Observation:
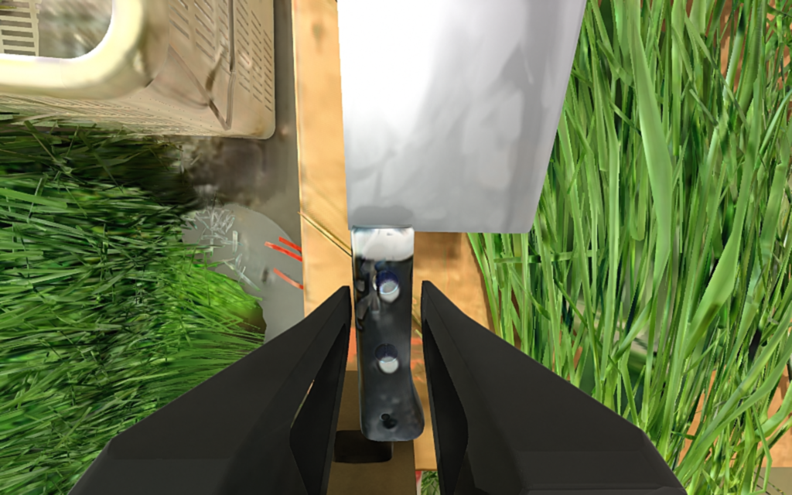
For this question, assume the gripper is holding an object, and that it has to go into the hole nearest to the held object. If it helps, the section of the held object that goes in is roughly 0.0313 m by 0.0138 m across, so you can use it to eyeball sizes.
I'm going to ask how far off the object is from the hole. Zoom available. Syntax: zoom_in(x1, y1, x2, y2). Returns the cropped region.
zoom_in(260, 155, 600, 495)
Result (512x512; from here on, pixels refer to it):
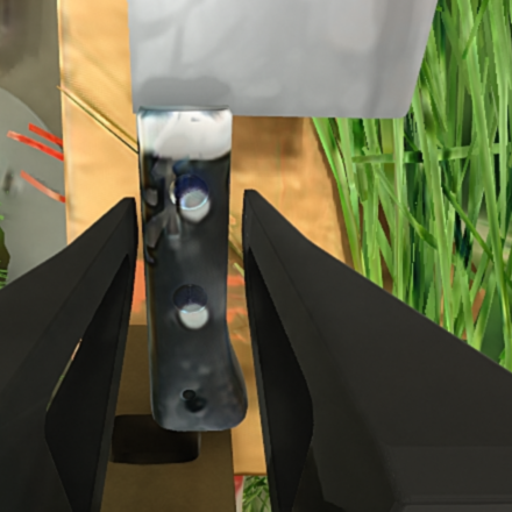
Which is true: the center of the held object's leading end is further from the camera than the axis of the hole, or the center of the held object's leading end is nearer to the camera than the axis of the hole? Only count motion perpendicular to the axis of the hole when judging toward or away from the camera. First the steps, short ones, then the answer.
Leading end at x=192, y=419, hole at x=152, y=438
Gap along the axis ≈ 15.1 mm
Pushed straight in, it lands at x=191, y=442
Its miss has a component of 5.4 px nearer to the camera
Scale that way ≈ 3.36 px/mm
Offset = 5.4 / 3.36 = 1.6 mm
Answer: Nearer
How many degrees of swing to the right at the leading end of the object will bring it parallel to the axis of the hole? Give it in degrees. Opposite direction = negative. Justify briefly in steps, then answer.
Leading end at x=192, y=419
50 mm back along its center line: x=208, y=290
If it were straight, that would be at x=198, y=321
The difference has a component of 12.0 px to the right
At about 3.73 px/mm, that's 12.0 / 3.73 = 3.2 mm
Its back end leans asin(3.2 / 50) = 4° that way, so its leading end points to the left
Answer: +4
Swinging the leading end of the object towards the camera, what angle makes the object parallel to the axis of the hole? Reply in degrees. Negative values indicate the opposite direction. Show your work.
If it were straight, the object would be seen about 25° from end-on
It's seen about 37° from end-on
Its back end leans 37 - 25 = 12° further from the camera, so its leading end points nearer to the camera
Answer: -12
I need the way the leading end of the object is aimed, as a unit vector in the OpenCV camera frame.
[-0.10, 0.94, 0.33]
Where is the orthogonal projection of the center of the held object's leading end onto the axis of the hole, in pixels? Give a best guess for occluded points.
x=151, y=415
